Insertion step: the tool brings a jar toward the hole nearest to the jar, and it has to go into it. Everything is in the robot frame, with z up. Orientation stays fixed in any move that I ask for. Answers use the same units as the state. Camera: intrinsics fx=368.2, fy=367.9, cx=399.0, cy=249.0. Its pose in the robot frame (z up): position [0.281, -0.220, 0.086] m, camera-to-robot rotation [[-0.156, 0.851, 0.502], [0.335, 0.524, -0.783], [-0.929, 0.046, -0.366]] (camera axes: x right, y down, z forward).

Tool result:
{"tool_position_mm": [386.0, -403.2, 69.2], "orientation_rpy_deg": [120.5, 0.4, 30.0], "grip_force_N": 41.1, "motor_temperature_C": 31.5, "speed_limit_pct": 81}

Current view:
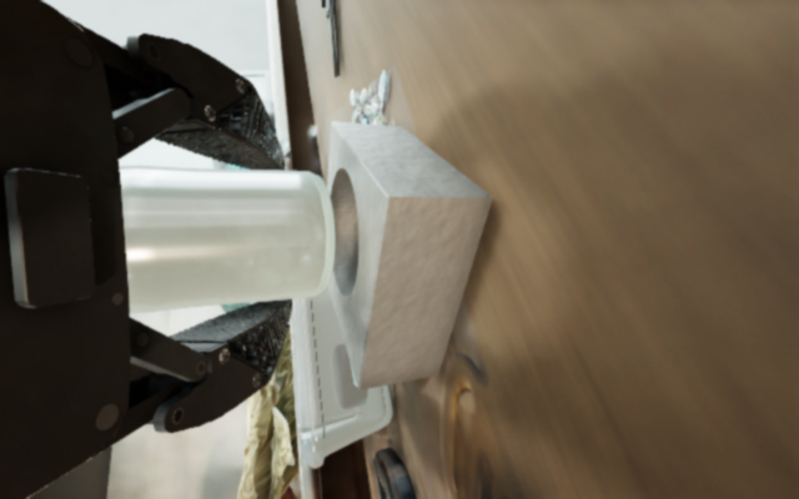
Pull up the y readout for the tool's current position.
-403.2

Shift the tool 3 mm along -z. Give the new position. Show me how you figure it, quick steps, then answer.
Now at [386.0, -403.2, 69.2]
Move by [0.0, 0.0, -3.0]
x: 386.0 + 0.0 = 386.0
y: -403.2 + 0.0 = -403.2
z: 69.2 - 3.0 = 66.2
=> [386.0, -403.2, 66.2]
